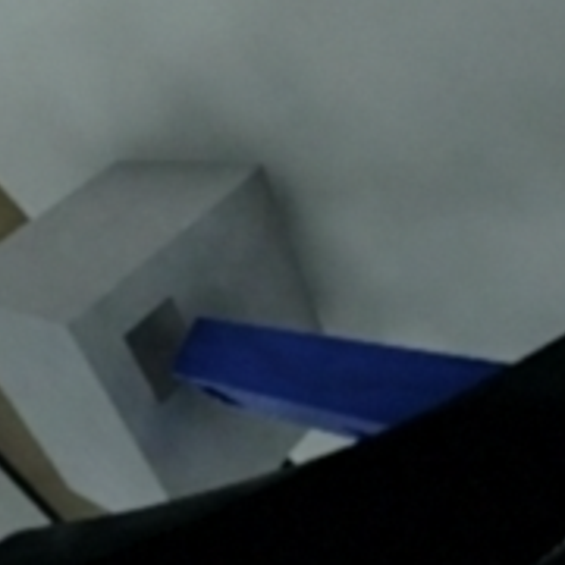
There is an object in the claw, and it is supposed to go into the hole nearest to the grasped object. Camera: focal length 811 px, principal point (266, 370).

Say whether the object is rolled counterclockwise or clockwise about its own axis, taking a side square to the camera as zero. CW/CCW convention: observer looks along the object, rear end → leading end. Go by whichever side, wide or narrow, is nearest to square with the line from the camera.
clockwise

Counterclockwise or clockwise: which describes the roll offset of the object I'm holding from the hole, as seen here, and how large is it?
Counterclockwise, 26.2°.

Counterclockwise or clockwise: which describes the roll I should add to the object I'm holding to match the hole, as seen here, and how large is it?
Clockwise, 26.2°.

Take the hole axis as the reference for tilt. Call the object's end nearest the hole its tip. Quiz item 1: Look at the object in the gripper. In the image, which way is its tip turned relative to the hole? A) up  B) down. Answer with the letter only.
B

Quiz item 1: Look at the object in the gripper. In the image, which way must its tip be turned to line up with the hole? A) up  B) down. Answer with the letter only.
A

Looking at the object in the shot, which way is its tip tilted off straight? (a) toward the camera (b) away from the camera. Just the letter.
b

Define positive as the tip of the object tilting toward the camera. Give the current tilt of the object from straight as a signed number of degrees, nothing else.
-6.3

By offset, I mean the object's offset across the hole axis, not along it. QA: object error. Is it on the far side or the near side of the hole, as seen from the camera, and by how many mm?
Far side, 8.7 mm

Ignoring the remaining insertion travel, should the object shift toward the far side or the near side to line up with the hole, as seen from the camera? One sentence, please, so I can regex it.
It should shift toward the near side.
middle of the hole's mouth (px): (165, 350)
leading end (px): (211, 361)
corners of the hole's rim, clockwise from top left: (122, 336), (170, 294), (204, 363), (160, 406)
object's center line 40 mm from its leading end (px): (364, 394)
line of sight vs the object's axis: 37.8 degrees
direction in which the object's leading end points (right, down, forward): [-0.65, -0.14, 0.75]
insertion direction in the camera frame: [-0.72, -0.19, 0.67]
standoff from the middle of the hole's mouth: 3.8 mm
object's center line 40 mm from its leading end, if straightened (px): (379, 407)
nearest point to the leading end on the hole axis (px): (178, 354)
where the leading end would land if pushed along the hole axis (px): (198, 358)
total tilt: 6.5 degrees
